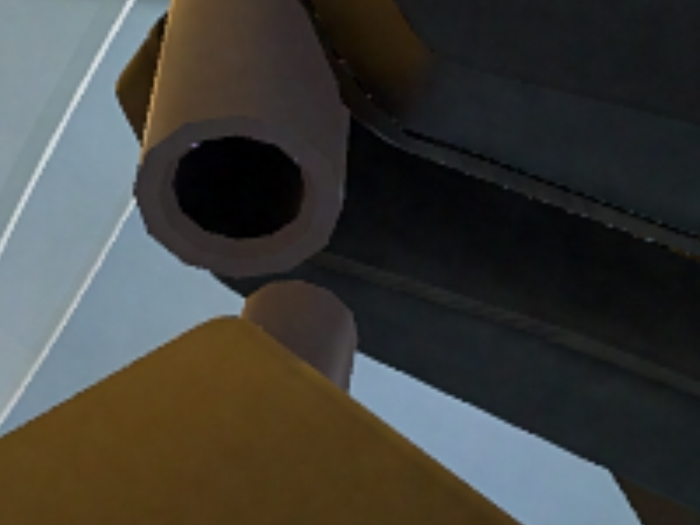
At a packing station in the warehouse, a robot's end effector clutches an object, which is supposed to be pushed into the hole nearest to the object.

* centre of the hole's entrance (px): (237, 198)
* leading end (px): (298, 329)
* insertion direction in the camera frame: [0.05, -0.56, 0.83]
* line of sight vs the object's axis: 37.7°
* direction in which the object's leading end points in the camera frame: [0.16, -0.48, 0.86]
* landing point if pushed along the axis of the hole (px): (310, 204)
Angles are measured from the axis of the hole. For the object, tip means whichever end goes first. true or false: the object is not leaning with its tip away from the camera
false
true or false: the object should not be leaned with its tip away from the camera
true
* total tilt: 8.1°
